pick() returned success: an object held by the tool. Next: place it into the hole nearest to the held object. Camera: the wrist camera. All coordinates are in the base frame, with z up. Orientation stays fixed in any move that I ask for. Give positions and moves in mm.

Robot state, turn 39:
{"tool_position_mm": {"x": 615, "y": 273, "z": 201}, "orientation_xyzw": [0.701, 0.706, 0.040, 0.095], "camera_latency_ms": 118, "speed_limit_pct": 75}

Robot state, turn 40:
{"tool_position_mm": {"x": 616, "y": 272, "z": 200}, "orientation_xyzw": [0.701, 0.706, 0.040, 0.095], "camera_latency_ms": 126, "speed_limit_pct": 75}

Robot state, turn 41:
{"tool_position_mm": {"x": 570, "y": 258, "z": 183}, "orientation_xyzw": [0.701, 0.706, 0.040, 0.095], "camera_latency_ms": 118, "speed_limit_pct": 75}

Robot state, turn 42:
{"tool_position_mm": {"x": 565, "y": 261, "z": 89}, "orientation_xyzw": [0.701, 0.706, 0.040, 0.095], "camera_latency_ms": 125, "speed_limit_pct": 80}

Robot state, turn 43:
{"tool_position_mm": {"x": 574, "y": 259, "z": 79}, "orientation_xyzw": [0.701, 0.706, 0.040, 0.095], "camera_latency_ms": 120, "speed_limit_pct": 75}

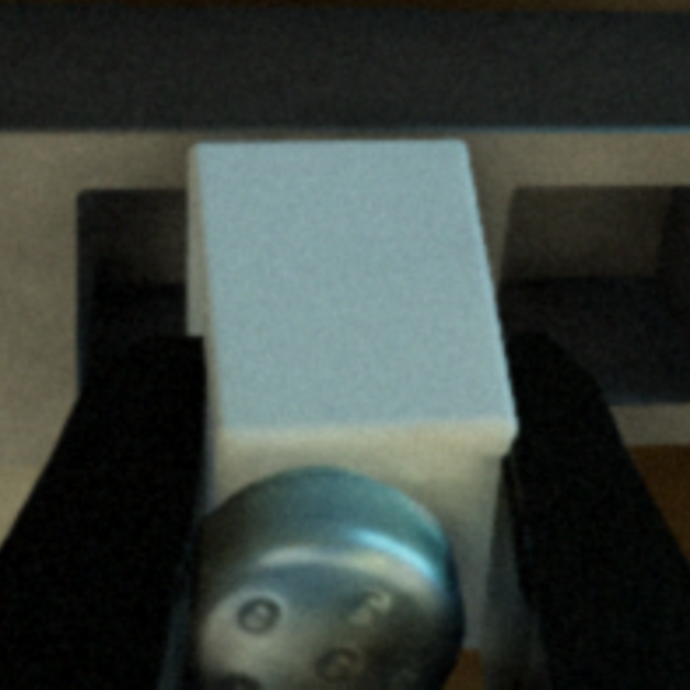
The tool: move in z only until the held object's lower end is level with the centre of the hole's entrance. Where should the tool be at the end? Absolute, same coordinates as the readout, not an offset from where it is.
{"x": 574, "y": 259, "z": 78}
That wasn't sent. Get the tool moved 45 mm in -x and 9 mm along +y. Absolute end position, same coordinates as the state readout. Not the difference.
{"x": 529, "y": 268, "z": 79}
